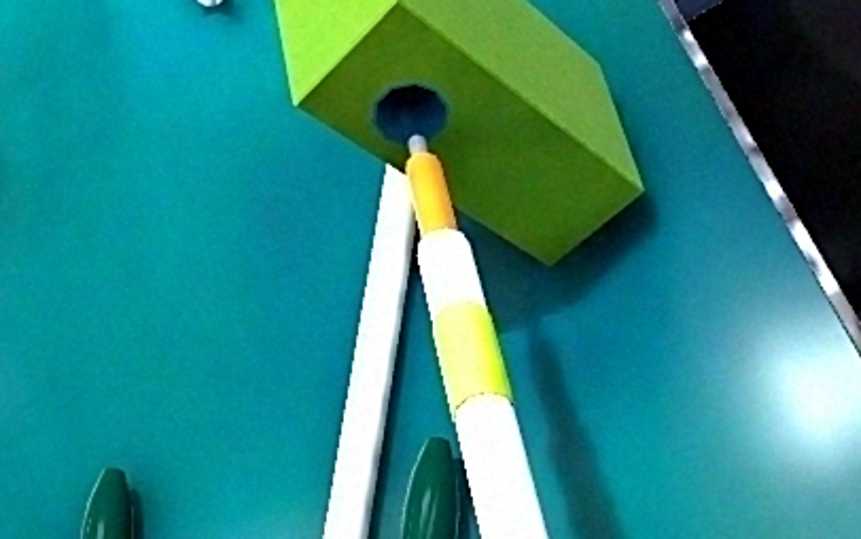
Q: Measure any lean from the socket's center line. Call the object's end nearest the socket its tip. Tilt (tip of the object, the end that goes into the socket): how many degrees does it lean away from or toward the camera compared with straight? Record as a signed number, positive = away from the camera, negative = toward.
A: 6°

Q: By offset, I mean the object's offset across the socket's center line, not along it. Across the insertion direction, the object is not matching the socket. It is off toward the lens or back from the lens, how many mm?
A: Back from the lens, 3.8 mm.
